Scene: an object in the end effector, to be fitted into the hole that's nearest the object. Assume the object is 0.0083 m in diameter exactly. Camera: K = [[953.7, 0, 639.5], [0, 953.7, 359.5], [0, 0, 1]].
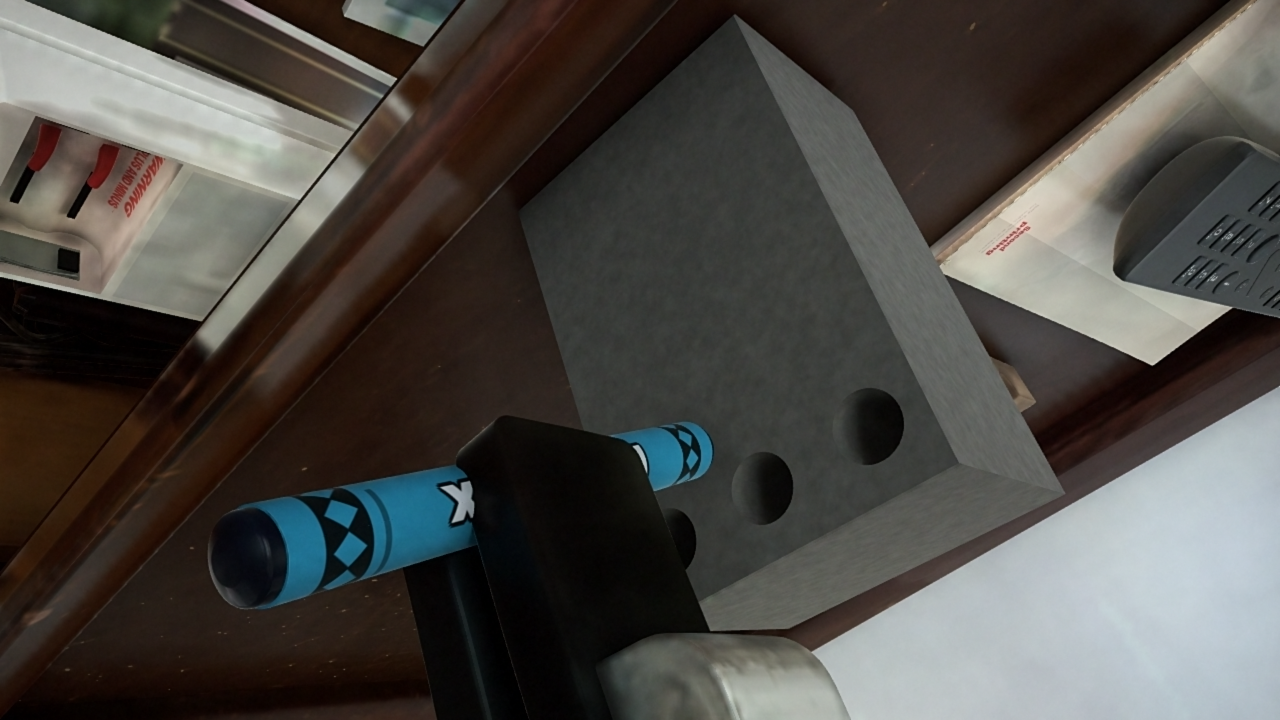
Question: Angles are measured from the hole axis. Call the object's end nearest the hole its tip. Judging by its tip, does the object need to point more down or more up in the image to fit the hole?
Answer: down
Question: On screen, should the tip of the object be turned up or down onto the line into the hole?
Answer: down
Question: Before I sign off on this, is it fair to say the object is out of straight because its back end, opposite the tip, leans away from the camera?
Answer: No
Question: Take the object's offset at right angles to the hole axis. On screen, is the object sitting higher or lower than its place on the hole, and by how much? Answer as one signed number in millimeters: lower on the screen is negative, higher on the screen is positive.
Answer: +4.1 mm
